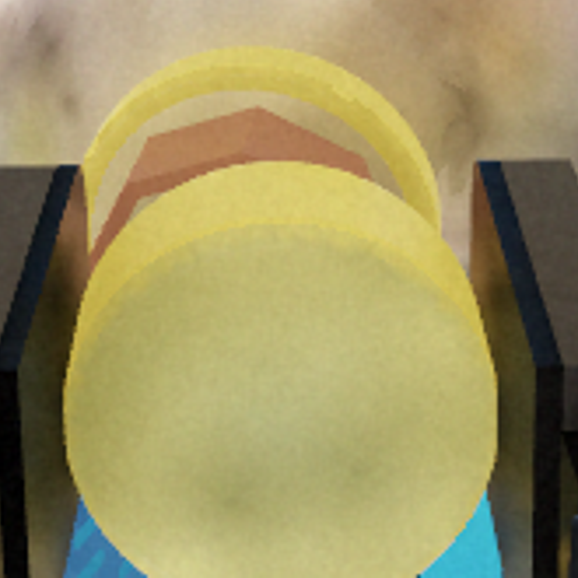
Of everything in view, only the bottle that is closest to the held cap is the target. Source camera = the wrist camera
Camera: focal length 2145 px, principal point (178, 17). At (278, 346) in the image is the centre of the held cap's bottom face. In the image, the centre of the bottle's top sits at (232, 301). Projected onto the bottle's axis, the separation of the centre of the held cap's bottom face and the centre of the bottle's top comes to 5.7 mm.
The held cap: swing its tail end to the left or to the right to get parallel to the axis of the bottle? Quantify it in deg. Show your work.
Leading end at (278, 346)
10 mm back along its center line: (280, 406)
If it were straight, that would be at (261, 412)
The difference has a component of 16.6 px to the right
At about 14.73 px/mm, that's 16.6 / 14.73 = 1.1 mm
Its tail end leans asin(1.1 / 10) = 6° that way, so its leading end points to the left
=> 6° left

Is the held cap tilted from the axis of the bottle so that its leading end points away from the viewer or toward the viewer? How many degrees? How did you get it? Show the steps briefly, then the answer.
Leading end at (278, 346)
10 mm back along its center line: (280, 406)
If it were straight, that would be at (261, 412)
The difference has a component of 9.7 px toward the viewer
At about 12.99 px/mm, that's 9.7 / 12.99 = 0.7 mm
Its tail end leans asin(0.7 / 10) = 4° that way, so its leading end points away from the viewer
=> 4° away

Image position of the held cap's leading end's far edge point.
(229, 522)

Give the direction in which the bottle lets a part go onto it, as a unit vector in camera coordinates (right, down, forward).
[0.16, -0.31, 0.94]

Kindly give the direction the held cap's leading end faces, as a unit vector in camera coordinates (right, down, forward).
[0.03, -0.27, 0.96]

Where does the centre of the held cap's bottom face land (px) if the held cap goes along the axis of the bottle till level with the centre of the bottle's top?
(286, 311)
